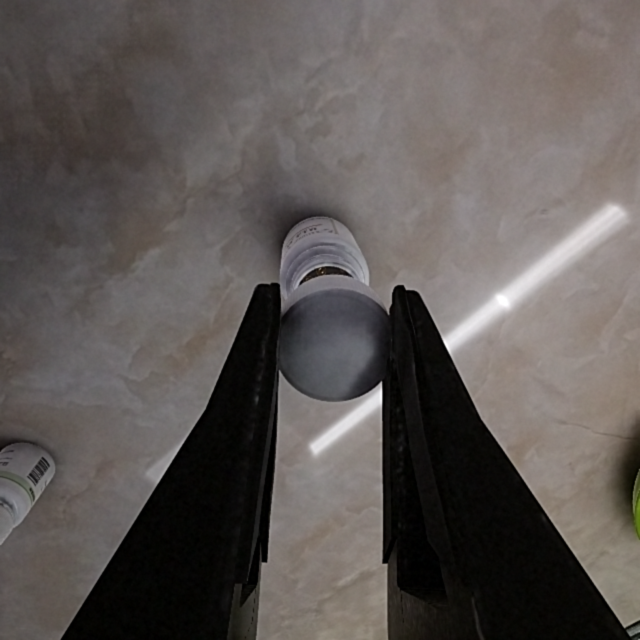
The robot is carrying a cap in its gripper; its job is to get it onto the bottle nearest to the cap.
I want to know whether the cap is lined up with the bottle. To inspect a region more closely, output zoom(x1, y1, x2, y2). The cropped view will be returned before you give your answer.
zoom(230, 140, 490, 400)
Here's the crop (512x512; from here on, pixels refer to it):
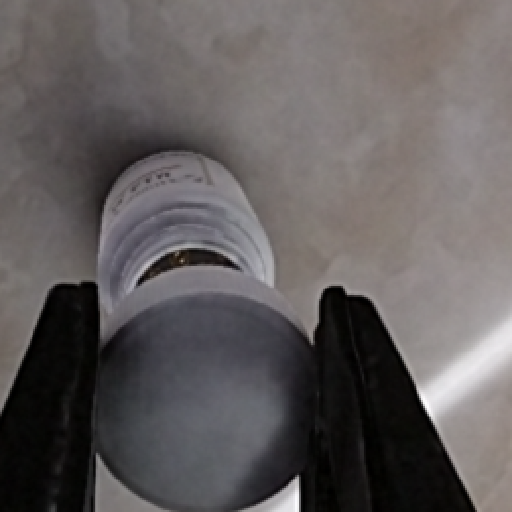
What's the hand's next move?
Swing the cap's tail end 5 degrees farther from the camera, pivoting on its leading end. Move the cap 6.0 mm farther from the camera. Then guide it straight on.
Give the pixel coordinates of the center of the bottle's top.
(192, 309)
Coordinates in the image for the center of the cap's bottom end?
(202, 372)
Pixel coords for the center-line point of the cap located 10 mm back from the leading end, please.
(206, 401)
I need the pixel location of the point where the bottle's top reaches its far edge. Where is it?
(205, 372)
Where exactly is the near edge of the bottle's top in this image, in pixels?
(179, 241)
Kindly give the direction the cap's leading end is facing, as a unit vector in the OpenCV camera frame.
[-0.02, -0.33, 0.94]
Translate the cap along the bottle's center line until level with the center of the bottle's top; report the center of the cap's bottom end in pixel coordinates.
(184, 277)
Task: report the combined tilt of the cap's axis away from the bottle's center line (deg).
5
